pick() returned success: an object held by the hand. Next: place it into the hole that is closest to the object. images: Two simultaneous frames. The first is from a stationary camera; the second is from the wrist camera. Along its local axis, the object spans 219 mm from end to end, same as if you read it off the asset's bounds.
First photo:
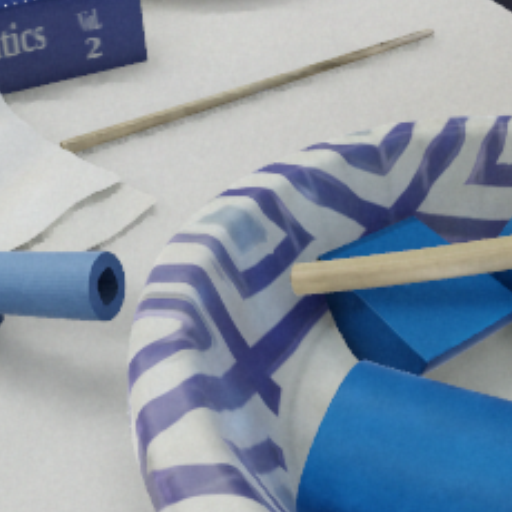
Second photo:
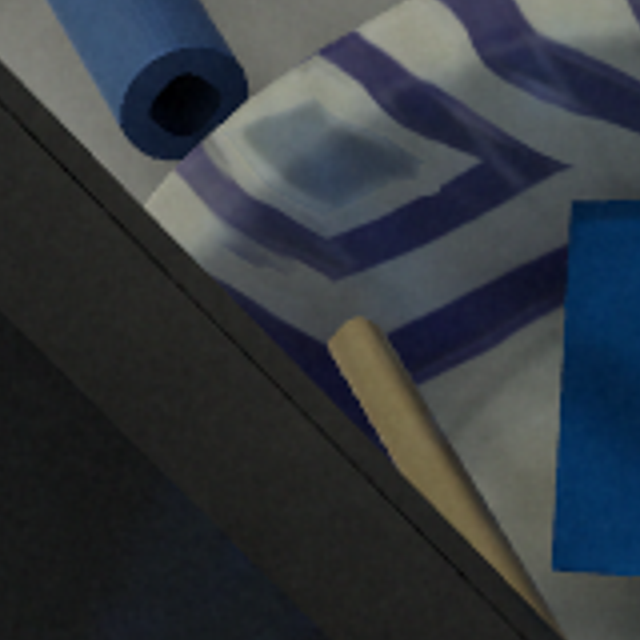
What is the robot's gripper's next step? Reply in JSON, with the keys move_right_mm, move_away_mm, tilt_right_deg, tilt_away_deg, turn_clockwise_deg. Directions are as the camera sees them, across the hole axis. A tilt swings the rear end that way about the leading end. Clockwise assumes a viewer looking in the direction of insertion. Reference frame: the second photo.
{"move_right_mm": -2.5, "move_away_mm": 0.6, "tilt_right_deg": 1, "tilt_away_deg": 4, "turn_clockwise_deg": 0}
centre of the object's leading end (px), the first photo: (294,279)
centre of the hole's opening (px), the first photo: (107,286)
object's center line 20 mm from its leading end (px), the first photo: (399,268)
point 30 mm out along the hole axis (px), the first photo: (242,287)
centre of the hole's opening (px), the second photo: (185,105)
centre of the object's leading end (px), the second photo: (354,338)
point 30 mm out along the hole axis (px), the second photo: (297,290)
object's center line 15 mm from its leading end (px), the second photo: (413,437)
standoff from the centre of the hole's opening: 39.6 mm
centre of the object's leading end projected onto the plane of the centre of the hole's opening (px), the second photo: (203,90)
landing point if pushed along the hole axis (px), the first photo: (113,280)
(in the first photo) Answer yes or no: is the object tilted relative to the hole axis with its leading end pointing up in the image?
no
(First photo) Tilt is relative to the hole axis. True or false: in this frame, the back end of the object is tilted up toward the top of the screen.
True
